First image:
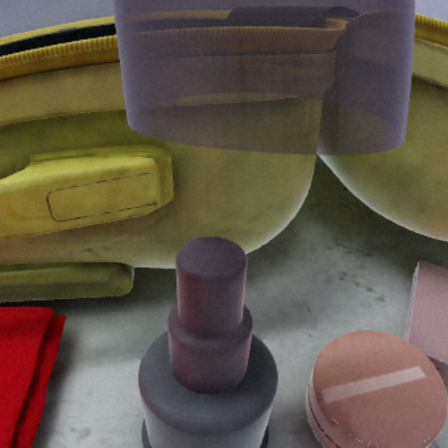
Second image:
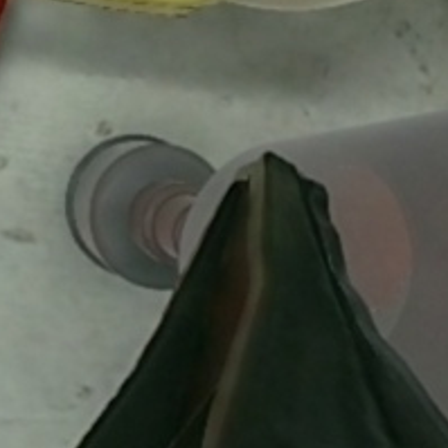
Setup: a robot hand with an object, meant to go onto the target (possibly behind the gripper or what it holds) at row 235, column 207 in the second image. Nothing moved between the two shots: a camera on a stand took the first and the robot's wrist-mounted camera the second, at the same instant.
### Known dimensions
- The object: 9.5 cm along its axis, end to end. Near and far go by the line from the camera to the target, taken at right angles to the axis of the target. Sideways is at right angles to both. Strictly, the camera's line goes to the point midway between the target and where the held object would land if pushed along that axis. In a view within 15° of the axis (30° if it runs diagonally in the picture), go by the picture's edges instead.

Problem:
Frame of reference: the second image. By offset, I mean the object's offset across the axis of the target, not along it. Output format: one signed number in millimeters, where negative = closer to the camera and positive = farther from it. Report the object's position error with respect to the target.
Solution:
10.1

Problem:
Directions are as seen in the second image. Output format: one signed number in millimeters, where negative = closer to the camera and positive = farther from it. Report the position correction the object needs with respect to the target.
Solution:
-10.1

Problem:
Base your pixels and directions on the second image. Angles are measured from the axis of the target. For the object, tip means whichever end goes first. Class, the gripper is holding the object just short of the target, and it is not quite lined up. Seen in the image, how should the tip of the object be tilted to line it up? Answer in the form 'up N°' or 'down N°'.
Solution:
up 4°
